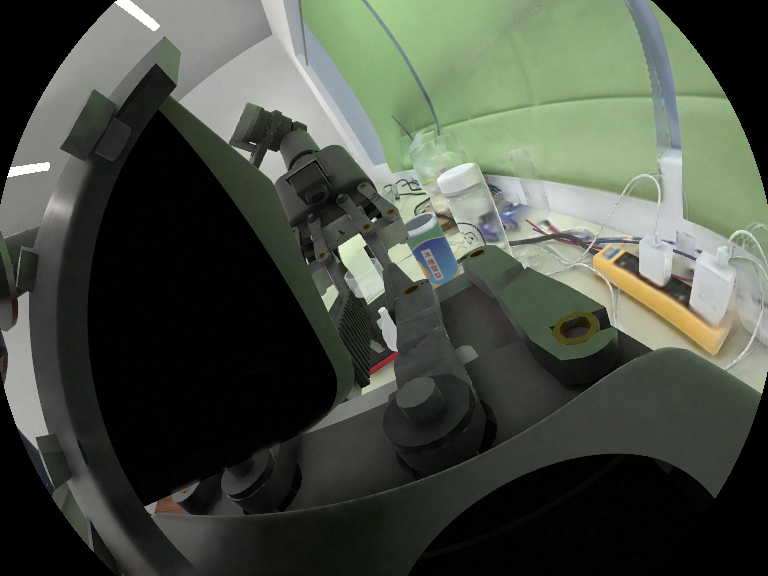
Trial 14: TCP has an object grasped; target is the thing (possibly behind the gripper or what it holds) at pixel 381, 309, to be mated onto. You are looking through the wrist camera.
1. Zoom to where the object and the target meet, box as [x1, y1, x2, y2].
[320, 230, 420, 330]
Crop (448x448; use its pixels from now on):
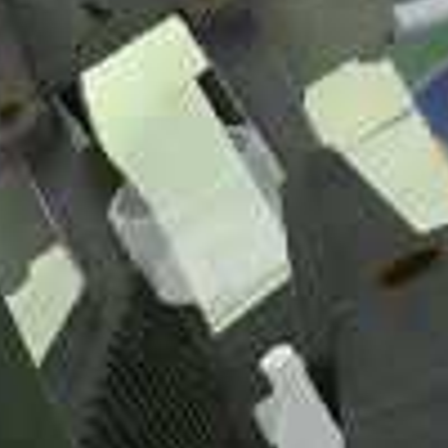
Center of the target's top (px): (276, 356)
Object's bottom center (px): (249, 288)
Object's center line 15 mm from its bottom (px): (190, 186)
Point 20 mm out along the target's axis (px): (194, 237)
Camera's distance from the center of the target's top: 15.5 cm
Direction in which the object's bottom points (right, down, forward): [0.43, 0.78, 0.46]
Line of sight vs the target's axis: 60°
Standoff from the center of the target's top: 0.0134 m
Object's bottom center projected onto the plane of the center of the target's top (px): (304, 368)

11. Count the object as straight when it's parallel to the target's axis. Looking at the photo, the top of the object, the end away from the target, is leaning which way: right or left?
right

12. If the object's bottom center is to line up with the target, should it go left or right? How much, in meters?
Left, 0.0020 m

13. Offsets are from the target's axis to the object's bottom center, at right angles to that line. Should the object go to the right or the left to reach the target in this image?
The left

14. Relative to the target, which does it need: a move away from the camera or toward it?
away

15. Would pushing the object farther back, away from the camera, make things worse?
No
